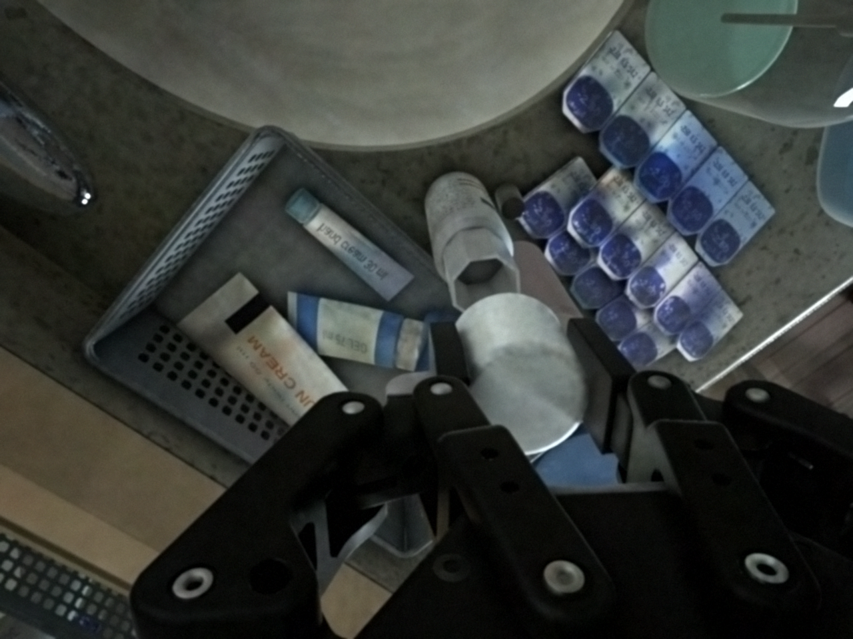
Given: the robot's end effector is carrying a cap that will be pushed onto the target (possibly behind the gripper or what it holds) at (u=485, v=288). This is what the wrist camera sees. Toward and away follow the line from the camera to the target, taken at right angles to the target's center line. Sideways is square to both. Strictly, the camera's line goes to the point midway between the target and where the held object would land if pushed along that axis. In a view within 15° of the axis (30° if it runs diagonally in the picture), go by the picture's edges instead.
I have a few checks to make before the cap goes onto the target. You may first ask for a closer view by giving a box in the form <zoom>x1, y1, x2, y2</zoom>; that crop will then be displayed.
<zoom>380, 190, 730, 540</zoom>
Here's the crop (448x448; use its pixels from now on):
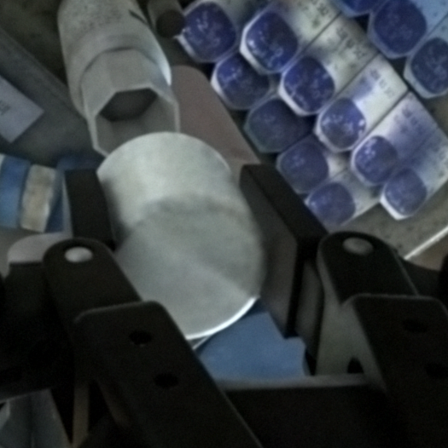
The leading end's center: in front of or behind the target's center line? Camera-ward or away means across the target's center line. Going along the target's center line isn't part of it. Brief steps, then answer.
Leading end at (160, 197), target at (135, 126)
Gap along the axis ≈ 57.2 mm
Pushed straight on, it lands at (126, 104)
Its miss has a component of 23.4 px toward the viewer
Scale that way ≈ 3.0 px/mm
Offset = 23.4 / 3.0 = 7.8 mm
Answer: in front
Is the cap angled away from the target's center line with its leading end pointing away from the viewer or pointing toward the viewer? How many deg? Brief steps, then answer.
Leading end at (160, 197)
30 mm back along its center line: (183, 261)
If it were straight, that would be at (186, 270)
The difference has a component of 9.1 px toward the viewer
At about 4.08 px/mm, that's 9.1 / 4.08 = 2.2 mm
Its back end leans asin(2.2 / 30) = 4° that way, so its leading end points away from the viewer
Answer: away, 4°
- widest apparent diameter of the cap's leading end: 146 px
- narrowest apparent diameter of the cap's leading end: 128 px
